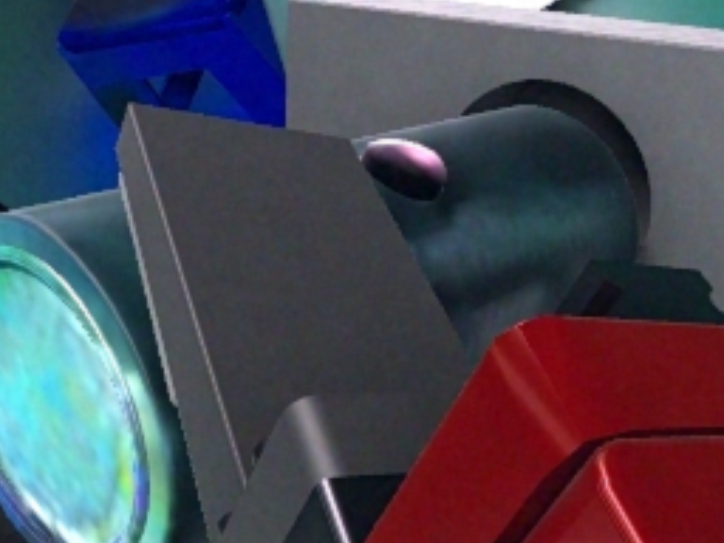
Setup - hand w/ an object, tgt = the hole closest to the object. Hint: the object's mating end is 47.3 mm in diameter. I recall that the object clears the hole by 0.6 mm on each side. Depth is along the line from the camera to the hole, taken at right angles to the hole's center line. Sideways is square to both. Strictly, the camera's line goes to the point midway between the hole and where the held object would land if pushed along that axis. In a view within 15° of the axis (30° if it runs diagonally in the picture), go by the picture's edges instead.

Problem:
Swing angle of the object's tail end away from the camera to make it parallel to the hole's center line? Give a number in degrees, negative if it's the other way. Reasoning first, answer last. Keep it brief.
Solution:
If it were straight, the object would be seen about 27° from end-on
It's seen about 35° from end-on
Its tail end leans 35 - 27 = 8° farther from the camera, so its leading end points closer to the camera
Answer: -8
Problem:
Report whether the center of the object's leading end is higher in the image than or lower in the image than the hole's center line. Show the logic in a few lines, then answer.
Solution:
Leading end at (537, 220), hole at (537, 198)
Gap along the axis ≈ 3.6 mm
Pushed straight in, it lands at (544, 217)
Its miss has a component of 20.1 px down in the image
Scale that way ≈ 4.81 px/mm
Offset = 20.1 / 4.81 = 4.2 mm
Answer: Lower
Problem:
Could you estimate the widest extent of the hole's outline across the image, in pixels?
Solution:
234 px
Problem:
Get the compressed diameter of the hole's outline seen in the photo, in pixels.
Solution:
210 px
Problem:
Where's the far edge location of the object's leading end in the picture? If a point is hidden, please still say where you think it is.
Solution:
(458, 260)
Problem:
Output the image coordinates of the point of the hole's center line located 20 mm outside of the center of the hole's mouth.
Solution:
(495, 217)
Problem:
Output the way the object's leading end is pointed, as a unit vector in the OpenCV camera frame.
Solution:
[0.59, -0.26, 0.76]
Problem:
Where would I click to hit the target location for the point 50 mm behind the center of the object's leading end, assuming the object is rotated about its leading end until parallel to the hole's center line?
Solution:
(413, 285)
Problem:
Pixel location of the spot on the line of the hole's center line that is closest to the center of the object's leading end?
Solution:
(530, 201)
